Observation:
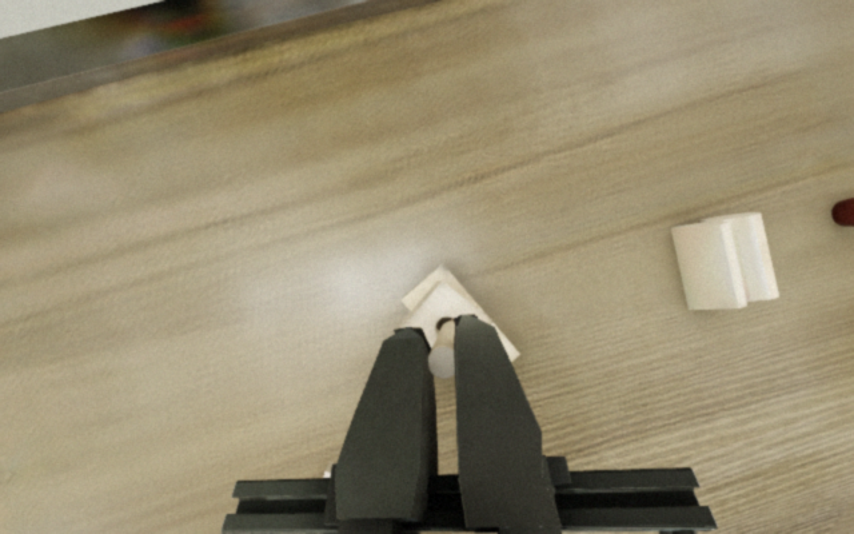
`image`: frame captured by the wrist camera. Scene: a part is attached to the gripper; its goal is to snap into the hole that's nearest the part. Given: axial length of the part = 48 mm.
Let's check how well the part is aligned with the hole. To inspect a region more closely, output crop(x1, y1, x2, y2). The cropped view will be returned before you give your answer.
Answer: crop(390, 260, 530, 400)
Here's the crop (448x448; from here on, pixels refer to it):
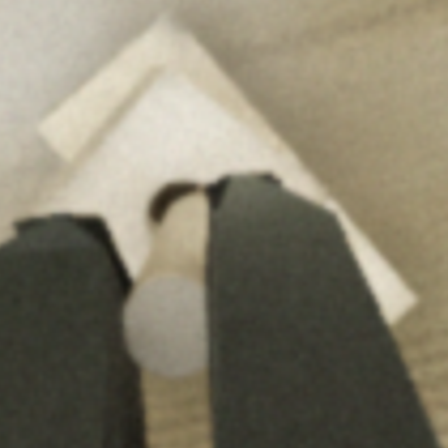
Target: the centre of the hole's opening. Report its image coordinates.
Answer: (183, 216)
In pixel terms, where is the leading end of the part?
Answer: (198, 228)
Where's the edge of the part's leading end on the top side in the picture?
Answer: (198, 193)
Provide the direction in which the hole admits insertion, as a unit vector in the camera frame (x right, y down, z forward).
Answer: [-0.03, 0.02, 1.00]
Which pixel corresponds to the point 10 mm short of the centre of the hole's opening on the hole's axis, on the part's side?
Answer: (190, 228)
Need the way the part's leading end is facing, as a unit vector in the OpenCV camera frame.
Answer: [0.12, 0.01, 0.99]
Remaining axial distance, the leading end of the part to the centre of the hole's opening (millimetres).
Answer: Can't tell exactly from nearly end-on: about 0 to 14 mm. A look from the side would help.
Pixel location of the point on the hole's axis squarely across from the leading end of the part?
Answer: (185, 220)
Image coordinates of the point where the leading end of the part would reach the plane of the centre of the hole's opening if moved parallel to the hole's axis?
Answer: (195, 223)
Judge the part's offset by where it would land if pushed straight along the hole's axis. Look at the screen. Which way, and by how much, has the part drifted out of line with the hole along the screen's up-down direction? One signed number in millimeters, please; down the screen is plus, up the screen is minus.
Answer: +1.0 mm
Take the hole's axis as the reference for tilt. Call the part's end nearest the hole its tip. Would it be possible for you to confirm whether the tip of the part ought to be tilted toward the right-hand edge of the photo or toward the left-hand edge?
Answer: It ought to be tilted toward the left-hand edge.
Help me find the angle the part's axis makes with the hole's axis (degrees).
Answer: 9
